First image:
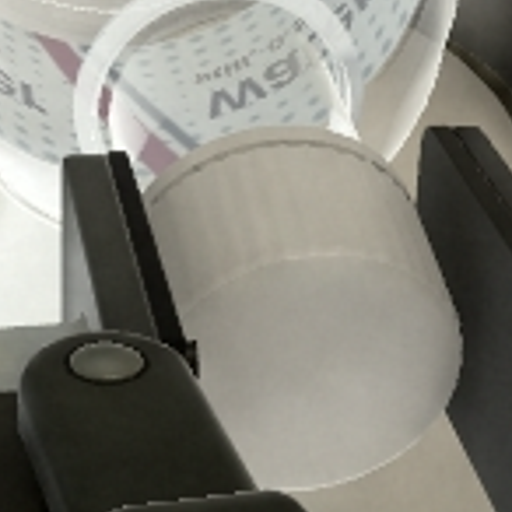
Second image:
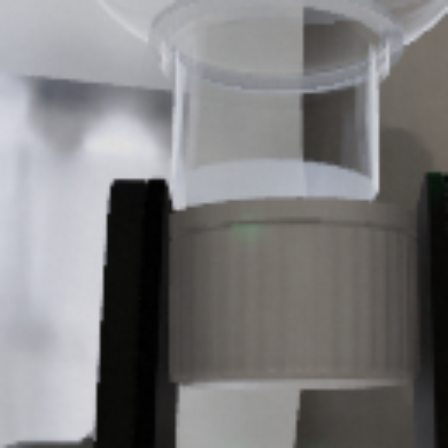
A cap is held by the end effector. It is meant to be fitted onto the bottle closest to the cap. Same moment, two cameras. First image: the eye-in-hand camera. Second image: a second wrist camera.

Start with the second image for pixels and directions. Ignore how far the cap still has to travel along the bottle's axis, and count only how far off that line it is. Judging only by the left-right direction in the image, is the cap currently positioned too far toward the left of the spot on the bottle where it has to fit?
No
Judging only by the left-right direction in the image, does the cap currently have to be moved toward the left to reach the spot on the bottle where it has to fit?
Yes
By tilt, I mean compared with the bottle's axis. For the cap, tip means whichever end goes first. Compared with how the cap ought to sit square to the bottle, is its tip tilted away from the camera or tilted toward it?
Toward it
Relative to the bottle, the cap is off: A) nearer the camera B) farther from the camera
B
